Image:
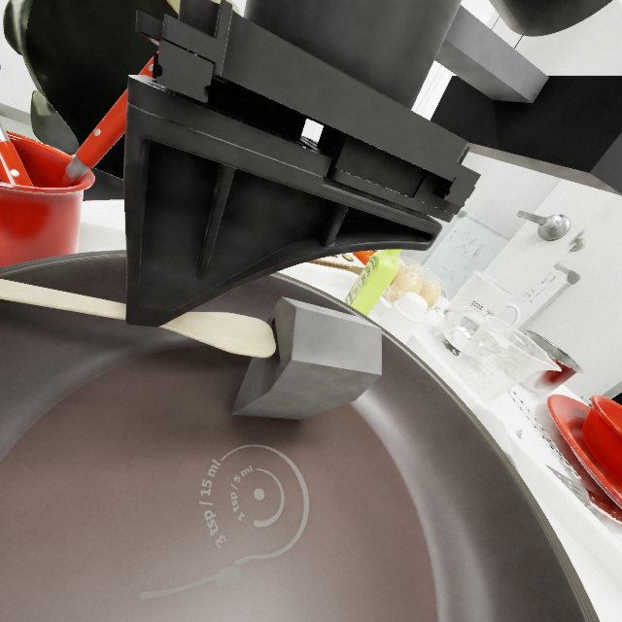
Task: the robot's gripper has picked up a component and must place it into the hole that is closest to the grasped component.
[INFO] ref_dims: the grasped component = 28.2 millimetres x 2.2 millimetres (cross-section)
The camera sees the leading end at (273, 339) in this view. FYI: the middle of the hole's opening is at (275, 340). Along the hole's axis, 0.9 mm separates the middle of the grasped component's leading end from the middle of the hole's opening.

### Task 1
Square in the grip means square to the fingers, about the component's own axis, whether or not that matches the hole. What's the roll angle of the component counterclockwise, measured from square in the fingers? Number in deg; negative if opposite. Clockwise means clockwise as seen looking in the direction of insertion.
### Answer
-1
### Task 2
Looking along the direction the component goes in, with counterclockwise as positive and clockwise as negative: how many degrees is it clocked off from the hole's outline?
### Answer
7°
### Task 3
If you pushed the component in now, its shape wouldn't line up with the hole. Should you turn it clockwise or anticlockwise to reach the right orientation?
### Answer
Turn it clockwise.
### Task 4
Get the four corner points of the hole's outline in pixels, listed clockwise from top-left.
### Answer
(274, 317), (280, 362), (277, 367), (271, 322)
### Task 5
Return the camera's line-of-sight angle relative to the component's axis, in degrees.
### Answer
69°
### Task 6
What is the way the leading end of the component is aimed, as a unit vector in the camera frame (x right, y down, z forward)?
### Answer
[0.87, 0.21, 0.44]
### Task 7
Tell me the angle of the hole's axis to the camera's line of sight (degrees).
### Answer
69°
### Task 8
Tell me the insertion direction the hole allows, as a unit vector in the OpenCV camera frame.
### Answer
[0.87, 0.22, 0.44]
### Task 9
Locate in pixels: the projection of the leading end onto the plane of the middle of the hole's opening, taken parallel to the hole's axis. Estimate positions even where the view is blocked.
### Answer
(275, 339)
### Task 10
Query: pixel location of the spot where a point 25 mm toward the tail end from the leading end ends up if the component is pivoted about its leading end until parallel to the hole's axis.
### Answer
(225, 330)
